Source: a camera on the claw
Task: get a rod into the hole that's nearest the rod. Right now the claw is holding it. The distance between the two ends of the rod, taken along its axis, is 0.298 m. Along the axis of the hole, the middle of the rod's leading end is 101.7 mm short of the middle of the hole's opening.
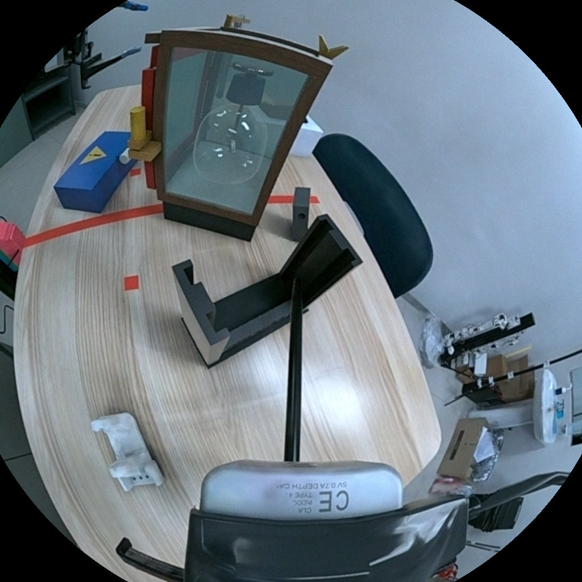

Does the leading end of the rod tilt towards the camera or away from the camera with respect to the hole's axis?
Away

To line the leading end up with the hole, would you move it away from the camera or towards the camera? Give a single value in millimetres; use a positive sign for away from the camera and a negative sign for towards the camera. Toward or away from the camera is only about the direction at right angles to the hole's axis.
6.1

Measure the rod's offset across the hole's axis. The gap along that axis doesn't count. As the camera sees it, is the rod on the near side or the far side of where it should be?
the near side

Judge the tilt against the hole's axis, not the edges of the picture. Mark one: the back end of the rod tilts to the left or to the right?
right

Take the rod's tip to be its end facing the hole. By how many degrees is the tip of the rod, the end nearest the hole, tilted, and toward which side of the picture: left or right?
3° to the left
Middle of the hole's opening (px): (301, 216)
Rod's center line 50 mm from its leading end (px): (296, 316)
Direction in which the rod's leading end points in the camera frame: [0.04, -0.76, 0.65]
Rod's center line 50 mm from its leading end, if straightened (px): (293, 322)
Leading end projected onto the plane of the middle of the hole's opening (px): (304, 213)
